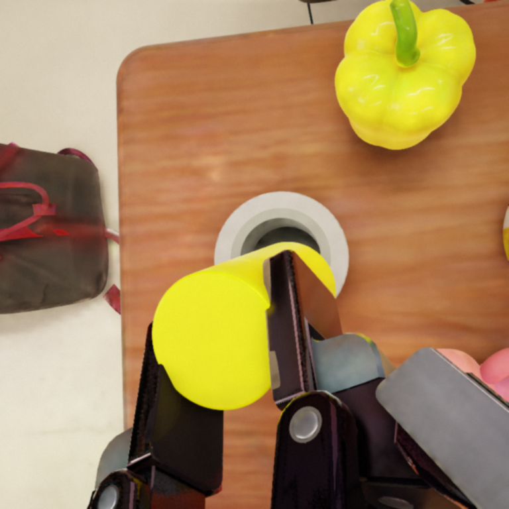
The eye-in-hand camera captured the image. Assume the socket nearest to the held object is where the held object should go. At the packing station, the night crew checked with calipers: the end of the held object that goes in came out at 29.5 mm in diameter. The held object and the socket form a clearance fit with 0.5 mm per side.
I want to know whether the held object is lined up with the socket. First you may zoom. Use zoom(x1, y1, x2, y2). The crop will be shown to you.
zoom(160, 140, 450, 430)
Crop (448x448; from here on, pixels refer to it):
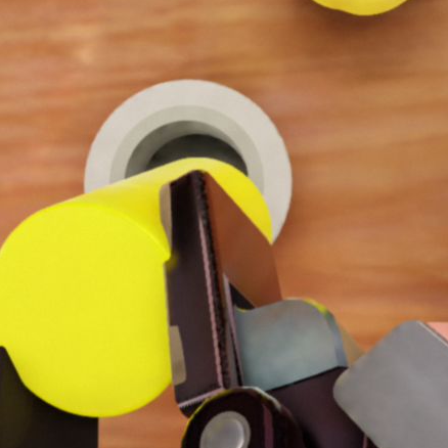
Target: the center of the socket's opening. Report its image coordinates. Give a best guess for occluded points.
(185, 182)
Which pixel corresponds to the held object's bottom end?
(199, 229)
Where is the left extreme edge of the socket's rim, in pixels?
(124, 183)
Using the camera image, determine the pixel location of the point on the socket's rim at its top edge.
(185, 120)
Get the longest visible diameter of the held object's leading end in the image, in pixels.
146
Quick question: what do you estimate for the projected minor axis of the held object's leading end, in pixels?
138
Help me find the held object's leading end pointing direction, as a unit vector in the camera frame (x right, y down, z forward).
[0.33, -0.12, 0.94]
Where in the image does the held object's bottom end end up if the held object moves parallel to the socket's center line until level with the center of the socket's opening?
(212, 231)
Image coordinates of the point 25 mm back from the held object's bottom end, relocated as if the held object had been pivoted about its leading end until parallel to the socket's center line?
(185, 227)
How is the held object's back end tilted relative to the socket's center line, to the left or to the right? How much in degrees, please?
10 degrees left
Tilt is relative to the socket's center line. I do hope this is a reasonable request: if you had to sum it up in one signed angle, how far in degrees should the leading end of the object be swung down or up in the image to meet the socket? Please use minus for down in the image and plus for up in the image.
-12°
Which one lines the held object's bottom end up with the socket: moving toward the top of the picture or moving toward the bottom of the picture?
Up
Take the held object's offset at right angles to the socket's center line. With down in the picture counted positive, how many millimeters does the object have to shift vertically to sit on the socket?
-12.2 mm
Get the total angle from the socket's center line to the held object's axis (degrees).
16
